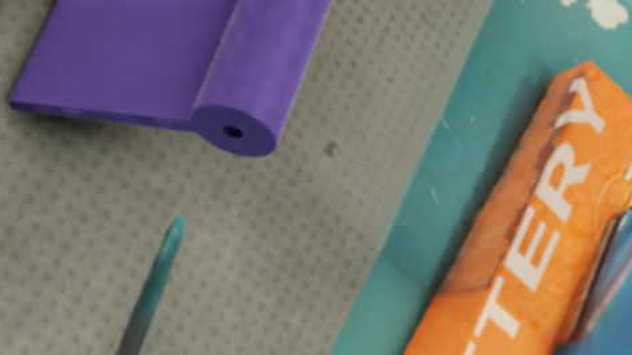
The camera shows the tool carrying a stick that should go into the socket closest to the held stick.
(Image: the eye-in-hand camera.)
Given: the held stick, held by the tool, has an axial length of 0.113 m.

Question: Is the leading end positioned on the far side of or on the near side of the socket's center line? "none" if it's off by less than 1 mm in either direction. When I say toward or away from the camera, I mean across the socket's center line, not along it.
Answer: Near side
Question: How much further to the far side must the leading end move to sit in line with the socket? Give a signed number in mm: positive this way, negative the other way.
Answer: 18.6
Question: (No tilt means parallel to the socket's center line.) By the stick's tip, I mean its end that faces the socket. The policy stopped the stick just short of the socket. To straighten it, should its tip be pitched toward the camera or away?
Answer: Its tip should be pitched toward the camera.
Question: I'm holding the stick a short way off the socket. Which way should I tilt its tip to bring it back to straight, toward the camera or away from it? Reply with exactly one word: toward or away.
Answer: toward
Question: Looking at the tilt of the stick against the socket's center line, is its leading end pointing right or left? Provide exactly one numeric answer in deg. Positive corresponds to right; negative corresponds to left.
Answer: -0.4
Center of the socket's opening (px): [232, 132]
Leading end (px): [180, 218]
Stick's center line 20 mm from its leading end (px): [141, 315]
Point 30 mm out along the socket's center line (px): [183, 257]
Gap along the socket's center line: 29.8 mm
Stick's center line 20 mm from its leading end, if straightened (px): [140, 318]
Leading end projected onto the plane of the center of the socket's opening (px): [235, 83]
